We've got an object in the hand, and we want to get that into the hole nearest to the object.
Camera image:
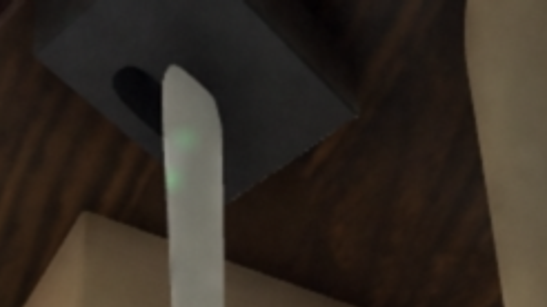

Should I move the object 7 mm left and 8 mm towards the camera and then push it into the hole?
Not yet. That move goes the wrong way. Swing the object's back end 4 deg towards the camera, pivoting on its leading end. Shift the object 7 mm left and 8 mm away from the camera. Then slide it straight in.
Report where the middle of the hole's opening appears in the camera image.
[153, 105]
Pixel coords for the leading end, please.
[191, 86]
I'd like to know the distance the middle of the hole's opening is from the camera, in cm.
24.8 cm
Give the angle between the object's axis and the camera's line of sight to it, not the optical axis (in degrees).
43 deg
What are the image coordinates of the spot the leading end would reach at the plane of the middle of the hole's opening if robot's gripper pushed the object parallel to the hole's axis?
[191, 64]
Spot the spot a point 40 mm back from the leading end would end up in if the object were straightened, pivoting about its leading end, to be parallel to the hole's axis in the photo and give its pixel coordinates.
[192, 260]
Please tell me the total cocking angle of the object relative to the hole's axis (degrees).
4 deg
